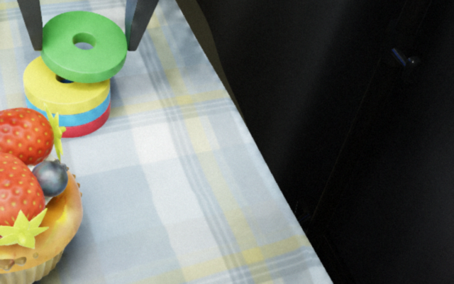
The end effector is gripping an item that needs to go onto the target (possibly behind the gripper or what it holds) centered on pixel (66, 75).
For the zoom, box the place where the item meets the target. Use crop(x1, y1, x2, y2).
crop(0, 0, 180, 180)
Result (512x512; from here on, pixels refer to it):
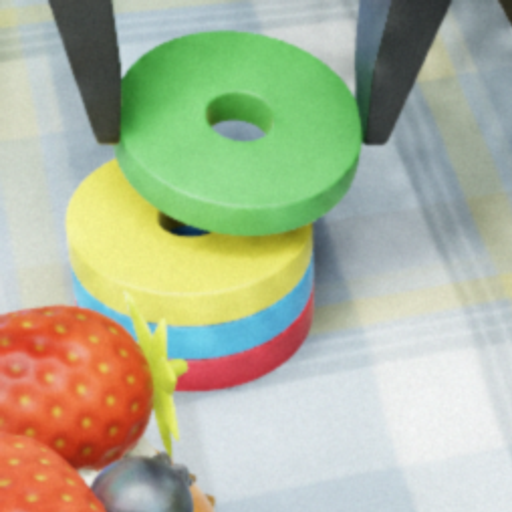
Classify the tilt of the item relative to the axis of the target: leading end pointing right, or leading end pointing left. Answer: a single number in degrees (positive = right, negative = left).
-6
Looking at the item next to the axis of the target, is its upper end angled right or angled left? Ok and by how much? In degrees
Right, 6°
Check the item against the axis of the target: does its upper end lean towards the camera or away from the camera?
Towards
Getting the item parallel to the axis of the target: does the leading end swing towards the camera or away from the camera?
Towards
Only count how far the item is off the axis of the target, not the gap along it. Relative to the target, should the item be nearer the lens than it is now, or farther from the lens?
Nearer
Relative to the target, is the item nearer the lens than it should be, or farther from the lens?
Farther
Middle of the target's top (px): [190, 214]
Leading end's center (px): [236, 145]
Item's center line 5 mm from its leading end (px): [239, 126]
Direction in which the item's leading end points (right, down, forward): [-0.24, 0.59, 0.77]
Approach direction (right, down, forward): [-0.11, 0.71, 0.70]
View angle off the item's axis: 44°
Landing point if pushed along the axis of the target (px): [238, 189]
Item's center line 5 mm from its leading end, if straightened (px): [236, 123]
